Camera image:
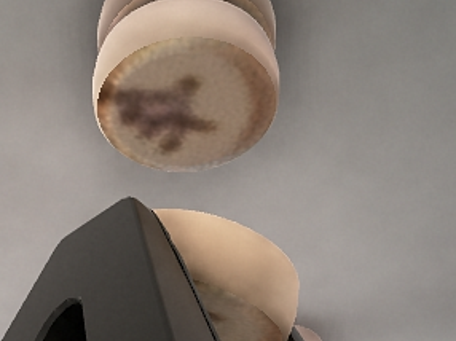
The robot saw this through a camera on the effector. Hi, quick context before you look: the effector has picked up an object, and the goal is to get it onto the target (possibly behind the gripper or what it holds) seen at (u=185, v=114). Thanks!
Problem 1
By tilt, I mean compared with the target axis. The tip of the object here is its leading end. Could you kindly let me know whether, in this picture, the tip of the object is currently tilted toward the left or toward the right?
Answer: The tip is tilted toward the right.
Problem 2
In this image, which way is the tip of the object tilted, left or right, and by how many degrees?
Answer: Right, 17 degrees
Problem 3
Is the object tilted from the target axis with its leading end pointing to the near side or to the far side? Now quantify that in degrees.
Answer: near side, 7°
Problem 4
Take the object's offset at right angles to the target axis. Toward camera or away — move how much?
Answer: 8.5 mm toward the camera.
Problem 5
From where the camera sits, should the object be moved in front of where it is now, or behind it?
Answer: in front
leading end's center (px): (202, 258)
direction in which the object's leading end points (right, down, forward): [0.30, -0.86, 0.42]
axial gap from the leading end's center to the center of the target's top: 18.9 mm
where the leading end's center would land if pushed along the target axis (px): (197, 156)
